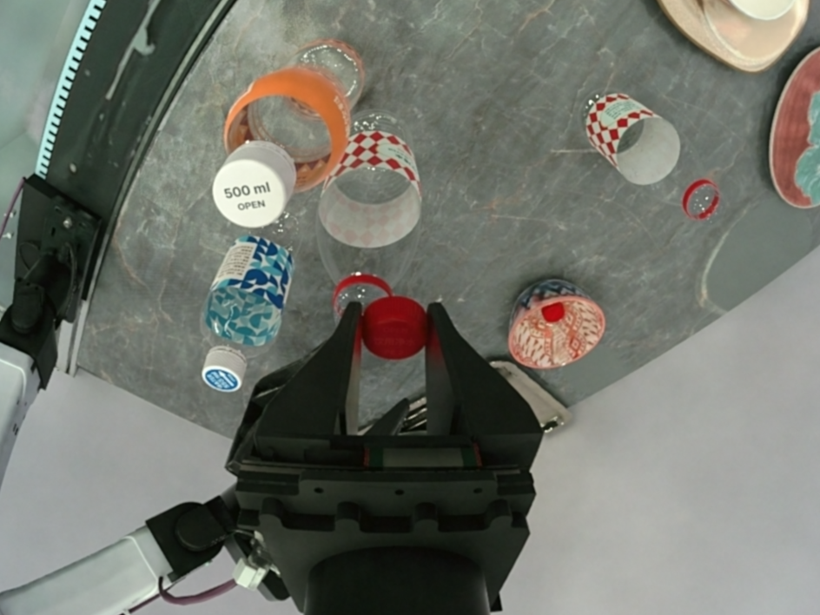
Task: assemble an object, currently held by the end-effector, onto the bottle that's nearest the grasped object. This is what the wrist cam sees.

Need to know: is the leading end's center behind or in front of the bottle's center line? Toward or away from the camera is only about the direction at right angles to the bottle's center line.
In front

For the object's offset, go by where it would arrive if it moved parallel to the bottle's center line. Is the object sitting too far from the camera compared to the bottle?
No

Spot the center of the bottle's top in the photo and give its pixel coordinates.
[362, 322]

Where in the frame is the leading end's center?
[394, 319]

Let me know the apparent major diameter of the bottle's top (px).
54

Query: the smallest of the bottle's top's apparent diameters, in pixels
37

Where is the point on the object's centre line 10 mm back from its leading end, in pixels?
[394, 336]

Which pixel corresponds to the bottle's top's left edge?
[334, 322]

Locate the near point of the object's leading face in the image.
[396, 295]

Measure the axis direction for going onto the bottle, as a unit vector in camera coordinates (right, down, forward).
[-0.04, -0.72, 0.69]

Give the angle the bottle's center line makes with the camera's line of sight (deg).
46

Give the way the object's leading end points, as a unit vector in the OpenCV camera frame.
[-0.03, -0.72, 0.69]

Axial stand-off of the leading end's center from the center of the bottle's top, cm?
0.1 cm

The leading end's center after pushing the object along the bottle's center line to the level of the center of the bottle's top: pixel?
[394, 318]
